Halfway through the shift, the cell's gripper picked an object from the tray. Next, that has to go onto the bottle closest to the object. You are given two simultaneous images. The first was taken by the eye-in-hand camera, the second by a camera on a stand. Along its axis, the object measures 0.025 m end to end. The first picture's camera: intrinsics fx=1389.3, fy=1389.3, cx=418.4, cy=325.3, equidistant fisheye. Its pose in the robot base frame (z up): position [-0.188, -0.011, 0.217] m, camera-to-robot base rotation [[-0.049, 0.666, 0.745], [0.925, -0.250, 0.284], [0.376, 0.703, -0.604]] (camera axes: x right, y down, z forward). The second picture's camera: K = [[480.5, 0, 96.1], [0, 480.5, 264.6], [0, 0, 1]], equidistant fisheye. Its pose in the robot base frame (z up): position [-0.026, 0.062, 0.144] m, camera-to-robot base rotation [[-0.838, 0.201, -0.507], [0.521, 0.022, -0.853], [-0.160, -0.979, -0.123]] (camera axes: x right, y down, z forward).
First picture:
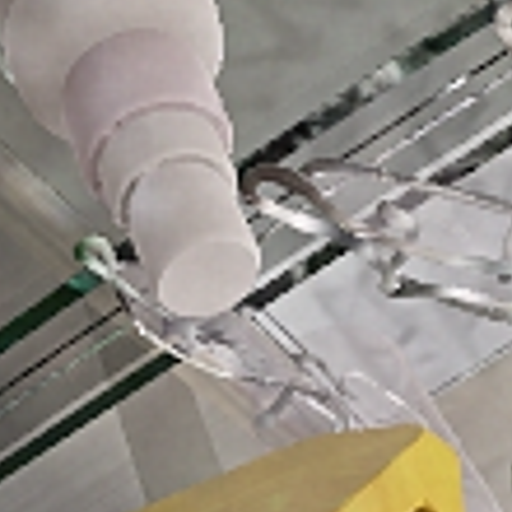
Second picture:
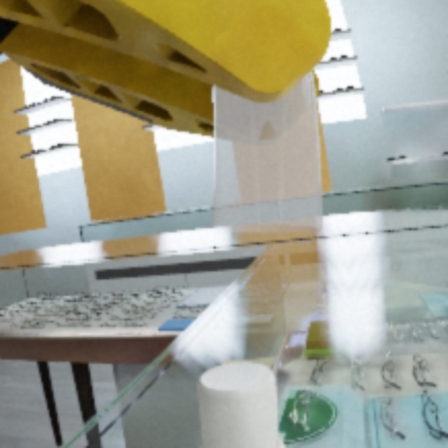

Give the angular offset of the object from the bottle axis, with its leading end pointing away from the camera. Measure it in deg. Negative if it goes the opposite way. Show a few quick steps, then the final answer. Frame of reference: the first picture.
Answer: If it were straight, the object would be seen about 54° from end-on
It's seen about 42° from end-on
Its rear end leans 54 - 42 = 12° towards the camera, so its leading end points away from the camera
Answer: 12

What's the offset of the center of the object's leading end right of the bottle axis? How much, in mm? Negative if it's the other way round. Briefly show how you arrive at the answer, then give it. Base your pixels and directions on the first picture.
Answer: Leading end at [329, 394], bottle at [208, 279]
Gap along the axis ≈ 22.6 mm
Pushed straight on, it lands at [259, 240]
Its miss has a component of 62.1 px right
Scale that way ≈ 9.2 px/mm
Offset = 62.1 / 9.2 = 6.8 mm
Answer: 6.8

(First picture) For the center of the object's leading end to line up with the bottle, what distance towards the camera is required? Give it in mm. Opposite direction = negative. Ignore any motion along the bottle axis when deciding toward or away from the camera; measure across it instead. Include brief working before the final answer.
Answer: The first picture: leading end at [329, 394], bottle at [208, 279]
The second picture: leading end at [267, 229], bottle at [235, 375]
Let g be the gap along the axis, d the offset away from the first picture's camera, and s the offset to the right in the first picture
s ≈ 6.8 mm
In the first picture it looks 14.8 mm out along the axis: 0.74 g + 0.68 d - 0.02 s = 14.8
In the second picture it looks 20.4 mm out along the axis: 0.92 g - 0.33 d - 0.19 s = 20.4
Solving: g = 22.6 mm, d = -2.7 mm
Answer: -2.7
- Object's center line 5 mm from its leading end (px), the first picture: [346, 424]
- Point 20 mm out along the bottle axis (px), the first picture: [264, 416]
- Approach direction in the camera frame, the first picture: [-0.38, -0.70, 0.60]
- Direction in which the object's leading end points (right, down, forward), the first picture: [-0.37, -0.54, 0.75]
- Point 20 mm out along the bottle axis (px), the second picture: [222, 251]
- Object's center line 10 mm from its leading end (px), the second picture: [267, 162]
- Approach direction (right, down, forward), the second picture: [0.16, 0.98, 0.12]
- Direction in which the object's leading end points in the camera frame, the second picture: [-0.03, 1.00, 0.01]
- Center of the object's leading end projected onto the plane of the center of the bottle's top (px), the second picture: [280, 373]
